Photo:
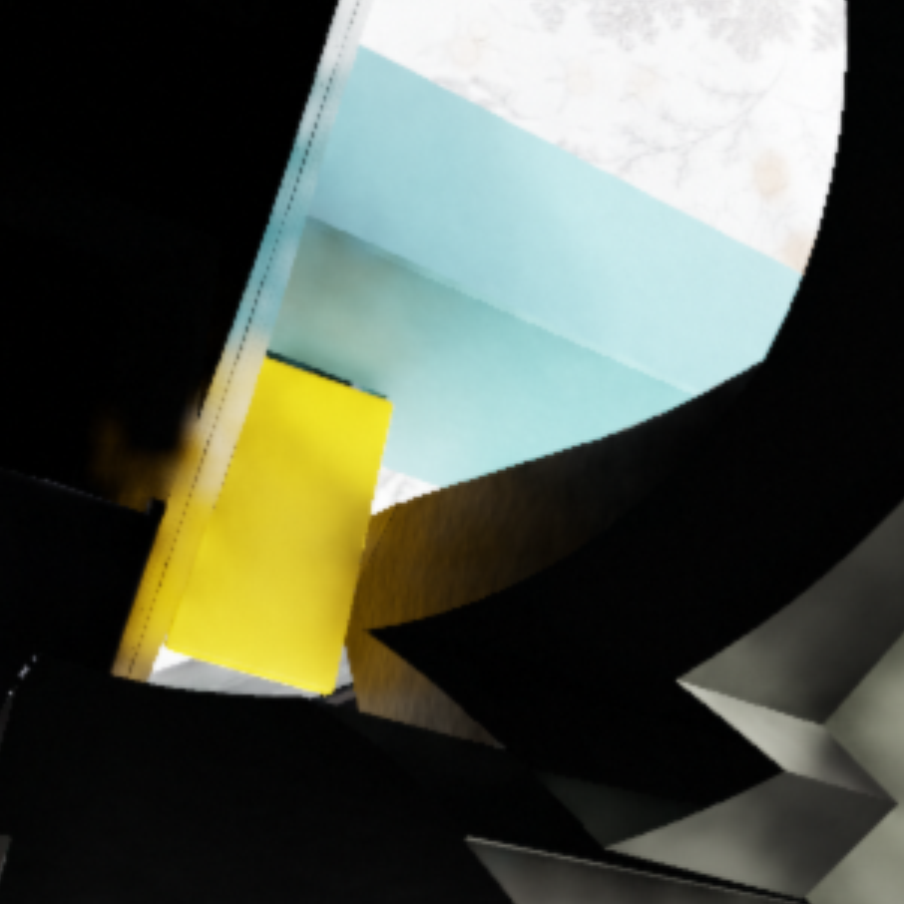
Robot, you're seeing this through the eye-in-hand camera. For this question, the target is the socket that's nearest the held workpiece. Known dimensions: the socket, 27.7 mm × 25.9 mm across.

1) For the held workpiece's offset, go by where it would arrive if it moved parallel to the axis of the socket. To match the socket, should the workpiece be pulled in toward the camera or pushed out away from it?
Pushed out

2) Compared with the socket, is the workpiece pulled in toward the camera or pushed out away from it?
Pulled in

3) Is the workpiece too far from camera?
No

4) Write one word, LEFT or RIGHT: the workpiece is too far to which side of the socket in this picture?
RIGHT

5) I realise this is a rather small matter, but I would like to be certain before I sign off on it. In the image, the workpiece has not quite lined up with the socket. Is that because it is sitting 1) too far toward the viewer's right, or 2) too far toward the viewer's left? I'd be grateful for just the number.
1

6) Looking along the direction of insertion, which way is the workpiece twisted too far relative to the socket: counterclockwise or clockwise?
counterclockwise
